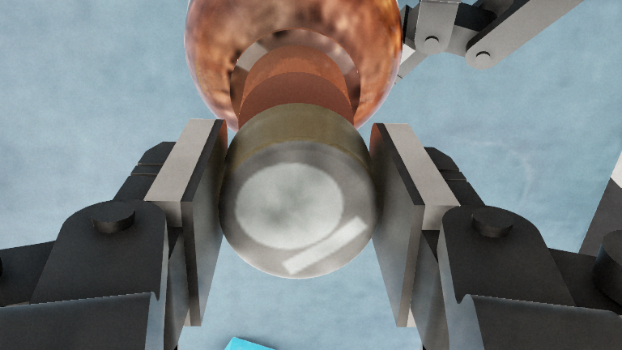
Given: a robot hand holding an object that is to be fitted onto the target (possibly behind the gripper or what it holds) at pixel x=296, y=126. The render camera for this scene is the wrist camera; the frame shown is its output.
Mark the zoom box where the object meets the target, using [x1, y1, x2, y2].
[140, 0, 450, 310]
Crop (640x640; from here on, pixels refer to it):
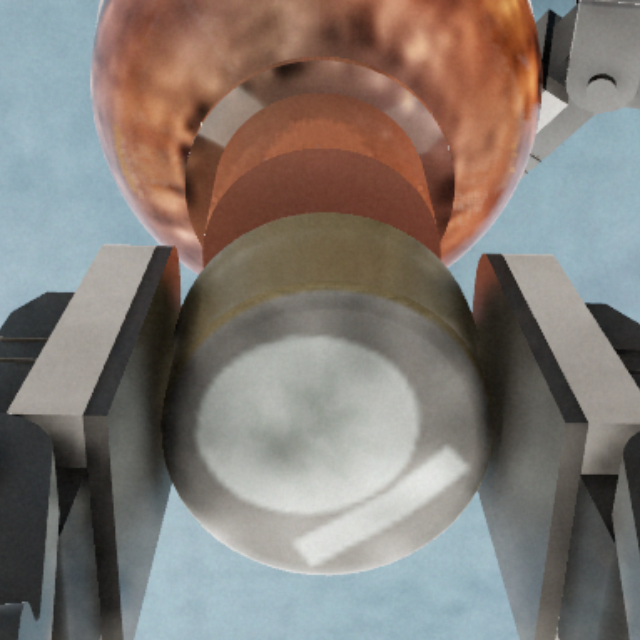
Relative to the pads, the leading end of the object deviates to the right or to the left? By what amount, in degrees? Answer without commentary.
0 degrees
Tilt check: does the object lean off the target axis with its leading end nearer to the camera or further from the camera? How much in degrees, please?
further, 7 degrees
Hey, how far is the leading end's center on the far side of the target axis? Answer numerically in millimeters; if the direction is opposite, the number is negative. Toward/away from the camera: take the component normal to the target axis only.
6.7
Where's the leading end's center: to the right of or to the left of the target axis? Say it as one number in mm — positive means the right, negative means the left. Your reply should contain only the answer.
0.0
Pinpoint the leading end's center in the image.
(325, 356)
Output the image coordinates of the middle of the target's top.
(322, 260)
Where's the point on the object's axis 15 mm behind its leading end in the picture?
(328, 428)
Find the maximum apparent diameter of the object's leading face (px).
302 px
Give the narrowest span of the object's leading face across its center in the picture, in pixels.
272 px
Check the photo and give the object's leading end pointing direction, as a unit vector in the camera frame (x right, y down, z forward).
[-0.04, -0.43, 0.90]
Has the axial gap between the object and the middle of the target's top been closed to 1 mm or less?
no
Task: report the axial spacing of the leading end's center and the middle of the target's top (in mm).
8.2 mm
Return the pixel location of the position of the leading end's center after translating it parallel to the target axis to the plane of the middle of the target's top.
(324, 316)
